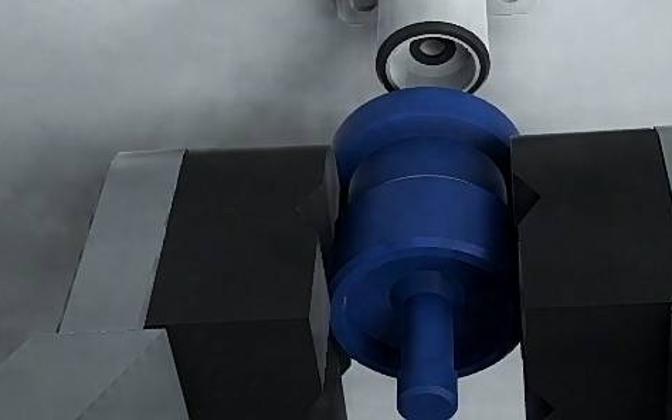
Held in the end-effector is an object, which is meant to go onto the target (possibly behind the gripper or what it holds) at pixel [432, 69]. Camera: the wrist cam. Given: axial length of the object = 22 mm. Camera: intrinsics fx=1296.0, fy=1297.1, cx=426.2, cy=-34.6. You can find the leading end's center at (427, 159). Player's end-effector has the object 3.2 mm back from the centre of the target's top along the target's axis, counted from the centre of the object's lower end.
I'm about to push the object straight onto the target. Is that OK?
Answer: Not yet. Tilt the object's rear end 5.7 deg farther from the camera, pivoting on its leading end. Move the object 6.1 mm closer to the camera. Then guide it straight on.

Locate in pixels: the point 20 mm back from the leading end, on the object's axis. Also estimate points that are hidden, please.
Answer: (427, 380)

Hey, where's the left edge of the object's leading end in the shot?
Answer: (328, 160)

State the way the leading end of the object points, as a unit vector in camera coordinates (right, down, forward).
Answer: [0.00, -0.55, 0.84]

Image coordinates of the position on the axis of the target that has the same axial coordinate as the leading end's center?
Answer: (433, 100)

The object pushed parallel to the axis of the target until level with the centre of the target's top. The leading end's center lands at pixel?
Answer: (427, 128)
